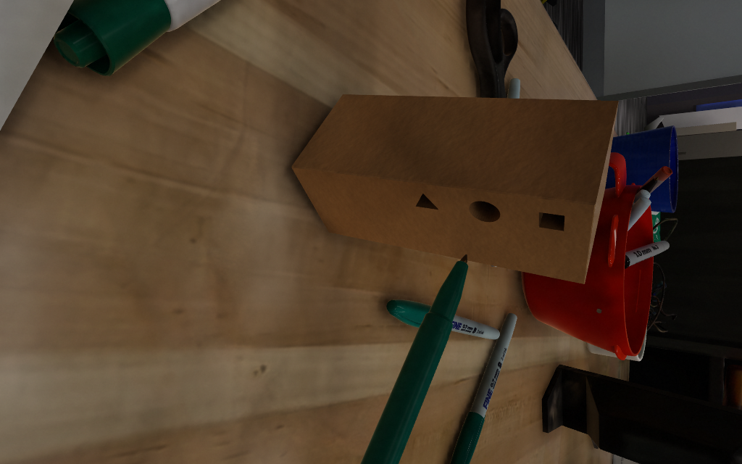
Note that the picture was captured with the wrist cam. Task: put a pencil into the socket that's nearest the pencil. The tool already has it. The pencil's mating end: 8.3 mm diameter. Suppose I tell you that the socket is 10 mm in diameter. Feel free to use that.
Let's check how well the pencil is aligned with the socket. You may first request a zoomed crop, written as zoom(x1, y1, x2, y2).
zoom(360, 160, 570, 370)
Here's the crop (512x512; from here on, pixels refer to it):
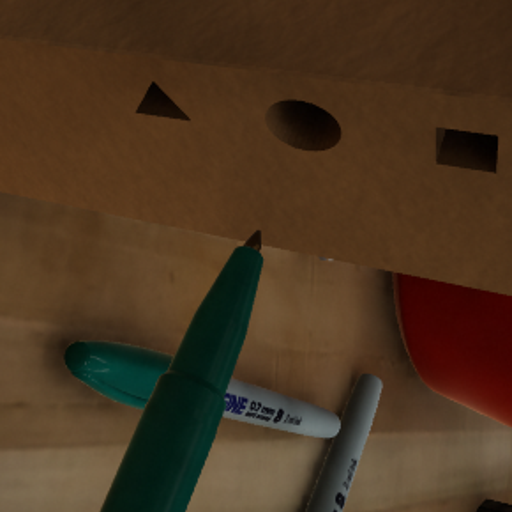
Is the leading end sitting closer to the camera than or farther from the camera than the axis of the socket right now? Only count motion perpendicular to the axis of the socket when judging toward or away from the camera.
closer
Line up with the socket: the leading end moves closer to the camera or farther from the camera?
farther
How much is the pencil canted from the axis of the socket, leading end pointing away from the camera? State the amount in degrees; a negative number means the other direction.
-6.4
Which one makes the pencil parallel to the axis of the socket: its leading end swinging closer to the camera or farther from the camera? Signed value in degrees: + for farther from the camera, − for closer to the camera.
+6.4
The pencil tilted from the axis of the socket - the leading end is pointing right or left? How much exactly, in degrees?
1.3° right
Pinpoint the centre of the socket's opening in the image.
(302, 126)
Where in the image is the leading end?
(258, 231)
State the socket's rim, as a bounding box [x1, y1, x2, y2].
[265, 99, 341, 151]
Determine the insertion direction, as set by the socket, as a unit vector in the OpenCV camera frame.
[0.41, -0.77, 0.48]
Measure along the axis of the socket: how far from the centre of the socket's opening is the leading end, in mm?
19 mm
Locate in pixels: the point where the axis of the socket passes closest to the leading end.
(258, 241)
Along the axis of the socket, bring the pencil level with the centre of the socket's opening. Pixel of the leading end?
(303, 115)
